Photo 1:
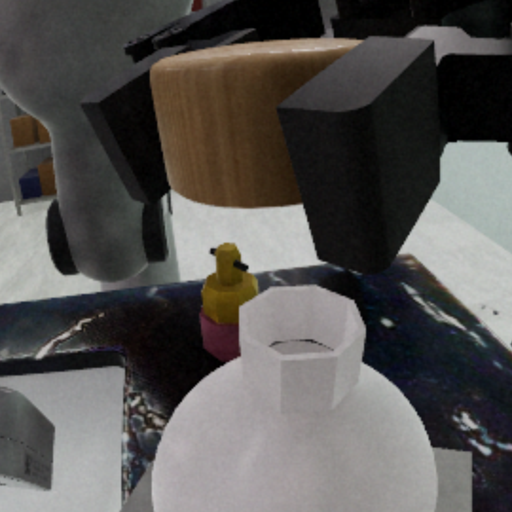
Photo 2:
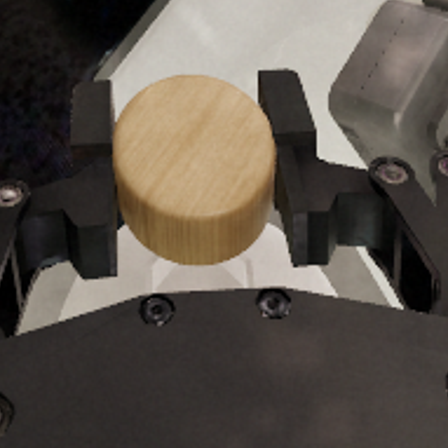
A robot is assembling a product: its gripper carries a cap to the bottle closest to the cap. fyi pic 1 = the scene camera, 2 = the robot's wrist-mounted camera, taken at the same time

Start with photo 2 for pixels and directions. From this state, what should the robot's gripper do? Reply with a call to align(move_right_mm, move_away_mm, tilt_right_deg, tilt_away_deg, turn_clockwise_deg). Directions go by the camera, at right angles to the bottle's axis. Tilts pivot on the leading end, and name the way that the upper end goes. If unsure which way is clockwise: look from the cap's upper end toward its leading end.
align(0.1, -7.0, -1, -6, 0)
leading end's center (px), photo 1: [274, 164]
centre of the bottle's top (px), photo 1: [300, 318]
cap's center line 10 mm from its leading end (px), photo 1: [268, 94]
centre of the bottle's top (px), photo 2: [200, 285]
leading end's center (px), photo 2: [194, 188]
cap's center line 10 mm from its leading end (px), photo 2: [193, 159]
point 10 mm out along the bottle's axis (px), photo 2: [199, 267]
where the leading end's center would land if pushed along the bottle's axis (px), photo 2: [197, 250]
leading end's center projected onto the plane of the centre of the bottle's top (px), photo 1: [275, 336]
